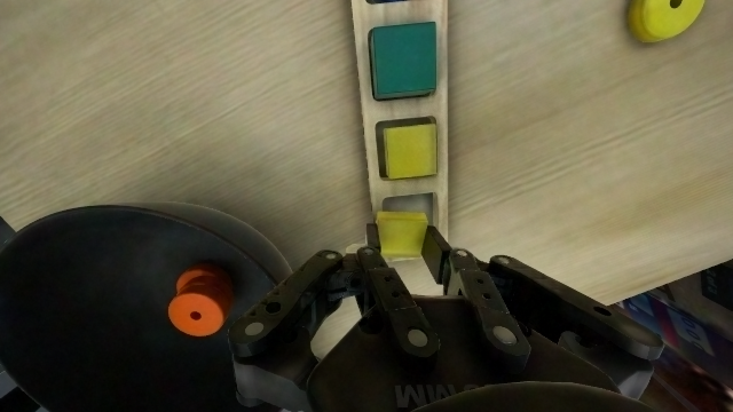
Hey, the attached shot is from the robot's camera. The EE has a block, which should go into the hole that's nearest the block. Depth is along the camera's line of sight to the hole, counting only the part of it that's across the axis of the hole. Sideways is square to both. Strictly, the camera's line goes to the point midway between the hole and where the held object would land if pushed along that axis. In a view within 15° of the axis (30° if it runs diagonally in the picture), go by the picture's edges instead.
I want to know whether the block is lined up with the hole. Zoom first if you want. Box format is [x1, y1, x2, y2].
[330, 170, 460, 300]
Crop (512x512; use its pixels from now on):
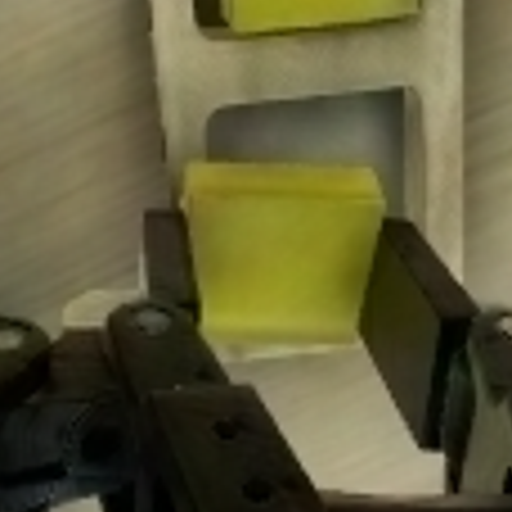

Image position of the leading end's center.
(267, 237)

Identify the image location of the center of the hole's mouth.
(318, 200)

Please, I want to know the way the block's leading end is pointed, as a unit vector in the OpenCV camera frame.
[-0.02, -0.53, 0.85]

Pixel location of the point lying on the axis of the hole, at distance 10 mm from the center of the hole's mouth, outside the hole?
(330, 221)

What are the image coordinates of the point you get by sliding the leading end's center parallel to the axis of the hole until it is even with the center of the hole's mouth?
(263, 226)

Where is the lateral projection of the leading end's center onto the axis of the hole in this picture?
(324, 210)

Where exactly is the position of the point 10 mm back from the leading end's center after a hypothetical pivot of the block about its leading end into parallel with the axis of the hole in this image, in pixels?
(277, 260)

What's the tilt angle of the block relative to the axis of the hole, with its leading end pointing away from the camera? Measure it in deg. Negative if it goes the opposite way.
-13

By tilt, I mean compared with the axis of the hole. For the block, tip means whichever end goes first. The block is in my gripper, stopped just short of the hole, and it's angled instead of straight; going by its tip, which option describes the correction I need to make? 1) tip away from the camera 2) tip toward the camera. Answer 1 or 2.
1

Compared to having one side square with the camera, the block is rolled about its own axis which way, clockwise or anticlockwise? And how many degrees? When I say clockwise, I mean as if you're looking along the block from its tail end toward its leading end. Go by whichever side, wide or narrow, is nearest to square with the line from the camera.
17° clockwise

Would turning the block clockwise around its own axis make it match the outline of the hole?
no

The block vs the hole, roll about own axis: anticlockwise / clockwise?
clockwise

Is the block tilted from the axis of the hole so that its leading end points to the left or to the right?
right

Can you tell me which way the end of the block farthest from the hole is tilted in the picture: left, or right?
Left
